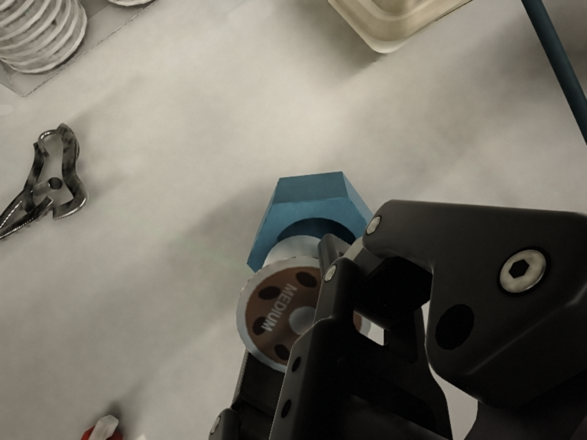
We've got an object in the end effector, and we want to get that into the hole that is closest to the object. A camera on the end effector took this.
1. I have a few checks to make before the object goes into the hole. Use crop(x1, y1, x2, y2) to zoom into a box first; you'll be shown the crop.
crop(210, 180, 420, 390)
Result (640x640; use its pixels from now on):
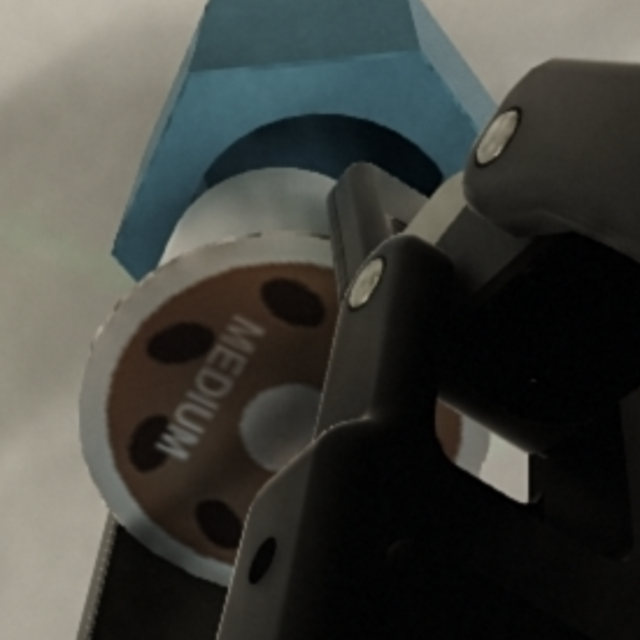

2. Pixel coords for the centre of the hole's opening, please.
[323, 238]

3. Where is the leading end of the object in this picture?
[280, 270]

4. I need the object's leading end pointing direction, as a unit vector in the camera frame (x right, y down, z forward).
[0.01, -0.30, 0.95]

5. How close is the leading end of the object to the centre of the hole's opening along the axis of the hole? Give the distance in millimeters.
4 mm

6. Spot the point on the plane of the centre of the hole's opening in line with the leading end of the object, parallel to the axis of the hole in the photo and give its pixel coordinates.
[280, 258]

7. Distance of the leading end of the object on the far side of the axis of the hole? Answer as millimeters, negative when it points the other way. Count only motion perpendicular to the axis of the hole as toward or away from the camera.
4

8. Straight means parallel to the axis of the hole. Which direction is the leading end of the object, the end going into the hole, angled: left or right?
left

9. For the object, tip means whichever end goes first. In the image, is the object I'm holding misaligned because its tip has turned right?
No

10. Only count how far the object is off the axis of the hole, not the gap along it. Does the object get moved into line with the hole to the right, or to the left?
right

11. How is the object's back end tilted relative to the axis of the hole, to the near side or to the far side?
Near side
